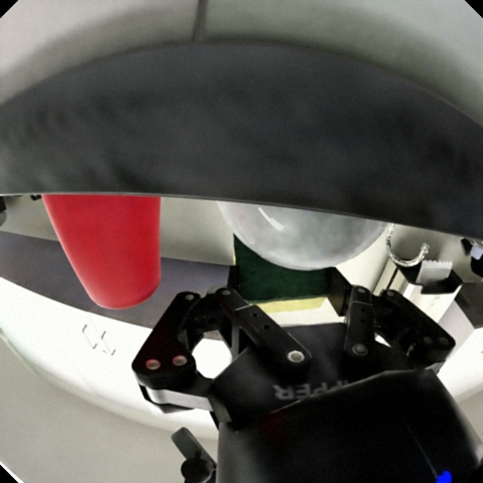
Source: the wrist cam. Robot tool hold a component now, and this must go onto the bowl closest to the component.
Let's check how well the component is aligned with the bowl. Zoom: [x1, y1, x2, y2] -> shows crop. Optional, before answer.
[210, 170, 400, 360]
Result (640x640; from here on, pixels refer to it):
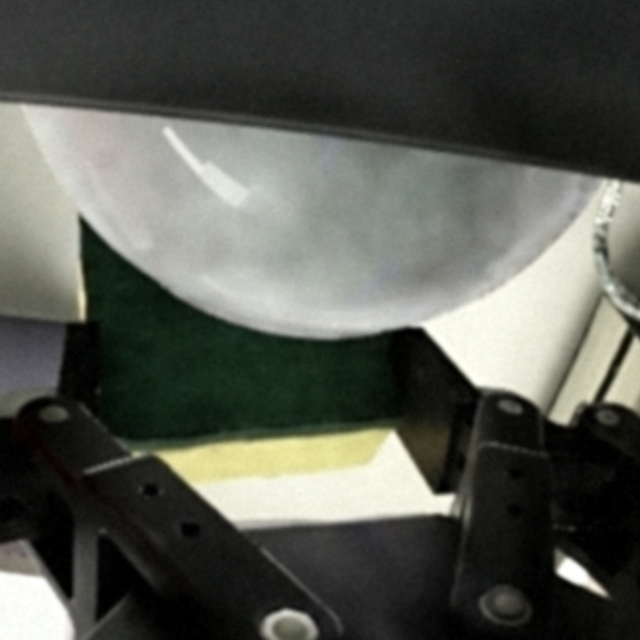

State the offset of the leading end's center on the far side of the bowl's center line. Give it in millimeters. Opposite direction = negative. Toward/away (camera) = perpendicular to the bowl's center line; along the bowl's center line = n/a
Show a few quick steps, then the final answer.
Leading end at (237, 284), bowl at (281, 246)
Gap along the axis ≈ 18.7 mm
Pushed straight on, it lands at (250, 212)
Its miss has a component of 27.0 px to the far side
Scale that way ≈ 2.1 px/mm
Offset = 27.0 / 2.1 = 12.9 mm
Final answer: +12.9

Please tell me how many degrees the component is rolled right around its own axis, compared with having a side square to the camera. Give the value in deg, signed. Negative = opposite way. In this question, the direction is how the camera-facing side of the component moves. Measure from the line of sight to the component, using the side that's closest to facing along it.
+21

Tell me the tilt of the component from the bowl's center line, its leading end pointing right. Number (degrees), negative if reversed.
+3

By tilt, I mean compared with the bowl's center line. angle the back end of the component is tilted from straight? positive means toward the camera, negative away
-16°

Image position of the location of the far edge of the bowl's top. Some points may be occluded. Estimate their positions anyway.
(290, 185)

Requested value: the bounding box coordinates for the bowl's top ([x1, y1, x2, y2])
[130, 180, 428, 338]

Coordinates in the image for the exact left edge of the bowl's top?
(131, 216)

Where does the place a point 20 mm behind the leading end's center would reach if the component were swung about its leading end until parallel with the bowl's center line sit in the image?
(223, 352)
